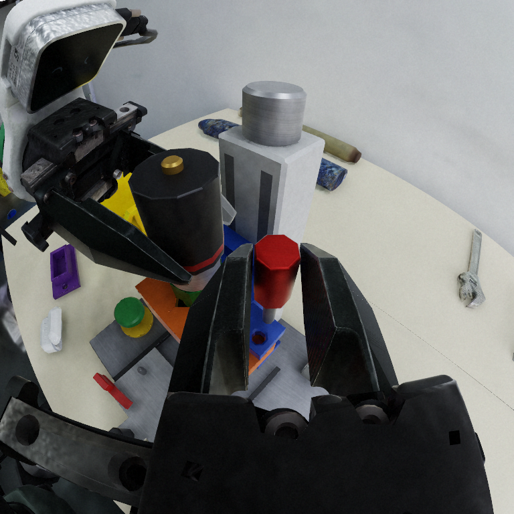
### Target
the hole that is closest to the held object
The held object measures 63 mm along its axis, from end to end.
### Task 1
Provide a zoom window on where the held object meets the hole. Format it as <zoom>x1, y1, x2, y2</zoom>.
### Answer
<zoom>220, 280, 320, 380</zoom>
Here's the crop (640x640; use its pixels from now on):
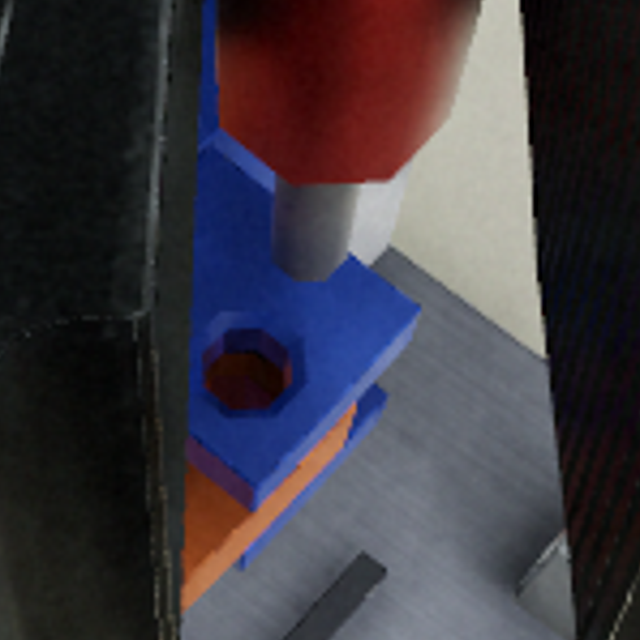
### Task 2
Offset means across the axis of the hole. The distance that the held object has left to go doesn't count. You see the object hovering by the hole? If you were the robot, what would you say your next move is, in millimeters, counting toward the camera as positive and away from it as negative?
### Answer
+8 mm
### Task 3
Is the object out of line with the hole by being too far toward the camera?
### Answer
No
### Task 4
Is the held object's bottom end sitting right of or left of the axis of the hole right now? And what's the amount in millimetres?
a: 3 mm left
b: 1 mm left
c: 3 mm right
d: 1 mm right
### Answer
c
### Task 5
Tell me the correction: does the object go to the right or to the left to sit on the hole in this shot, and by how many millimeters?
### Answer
To the left, 3 millimeters
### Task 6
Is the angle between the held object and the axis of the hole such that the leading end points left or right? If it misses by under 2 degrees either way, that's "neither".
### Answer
neither
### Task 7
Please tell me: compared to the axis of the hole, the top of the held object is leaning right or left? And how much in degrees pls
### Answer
1 degree left
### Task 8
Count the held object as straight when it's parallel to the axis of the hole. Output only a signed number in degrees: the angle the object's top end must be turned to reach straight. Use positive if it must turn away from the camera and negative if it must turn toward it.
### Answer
3
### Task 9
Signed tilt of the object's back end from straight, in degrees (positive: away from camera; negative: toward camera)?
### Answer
-3°
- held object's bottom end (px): [304, 268]
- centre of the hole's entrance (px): [247, 363]
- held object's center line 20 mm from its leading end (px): [319, 169]
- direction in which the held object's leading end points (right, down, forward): [-0.01, 0.59, 0.81]
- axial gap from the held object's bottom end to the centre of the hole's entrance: 5 mm
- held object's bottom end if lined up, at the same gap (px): [250, 345]
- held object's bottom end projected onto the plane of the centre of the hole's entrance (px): [300, 289]
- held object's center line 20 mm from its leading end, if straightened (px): [325, 159]
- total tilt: 3 degrees
